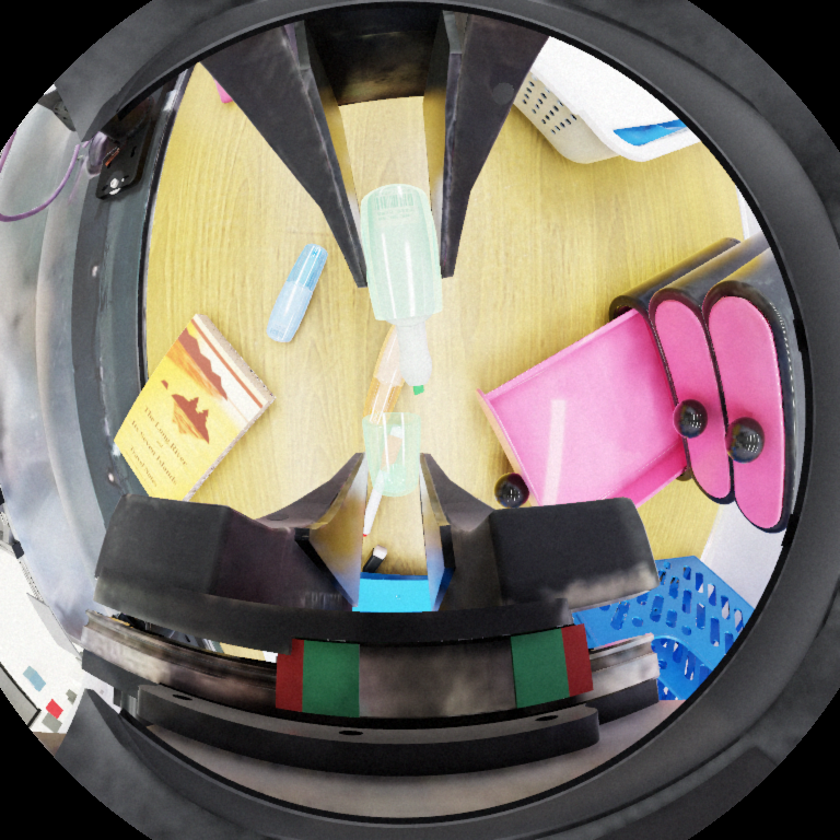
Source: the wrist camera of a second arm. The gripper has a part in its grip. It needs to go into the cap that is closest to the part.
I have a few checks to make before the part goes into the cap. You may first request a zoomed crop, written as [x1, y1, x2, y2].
[330, 280, 510, 460]
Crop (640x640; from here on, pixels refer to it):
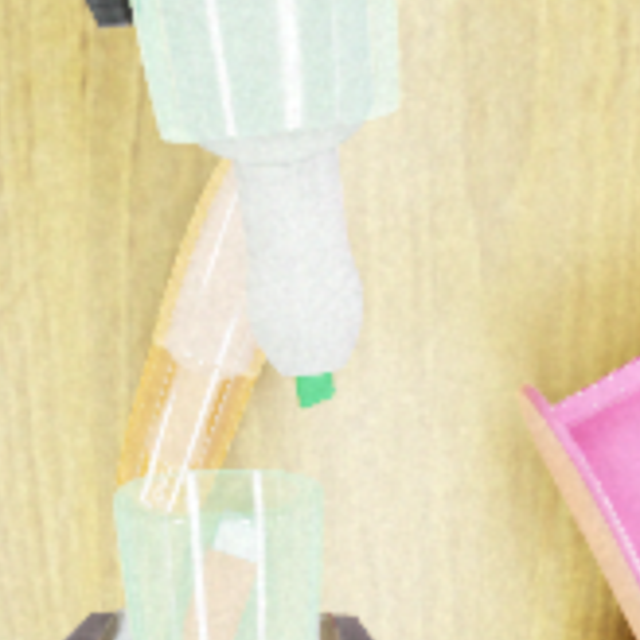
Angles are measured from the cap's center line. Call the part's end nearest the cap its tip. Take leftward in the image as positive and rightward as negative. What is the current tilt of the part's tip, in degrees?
-6°
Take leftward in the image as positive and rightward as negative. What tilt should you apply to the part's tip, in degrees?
6°
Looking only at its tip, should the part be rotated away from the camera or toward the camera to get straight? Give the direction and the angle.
Toward the camera, 3°
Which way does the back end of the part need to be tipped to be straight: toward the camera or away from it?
The back end needs to be tipped away from the camera.
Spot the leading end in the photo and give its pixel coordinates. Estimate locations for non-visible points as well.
(317, 407)
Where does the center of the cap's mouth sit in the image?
(218, 493)
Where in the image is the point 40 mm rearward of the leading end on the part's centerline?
(272, 59)
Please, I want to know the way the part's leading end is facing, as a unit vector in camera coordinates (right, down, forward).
[0.11, 0.87, 0.47]
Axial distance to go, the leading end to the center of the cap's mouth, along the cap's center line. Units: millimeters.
10.7 mm
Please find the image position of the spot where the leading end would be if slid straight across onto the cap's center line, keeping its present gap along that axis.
(215, 408)
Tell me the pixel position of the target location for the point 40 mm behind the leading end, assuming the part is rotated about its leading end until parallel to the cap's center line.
(314, 54)
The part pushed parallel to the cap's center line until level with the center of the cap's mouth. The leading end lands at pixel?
(318, 492)
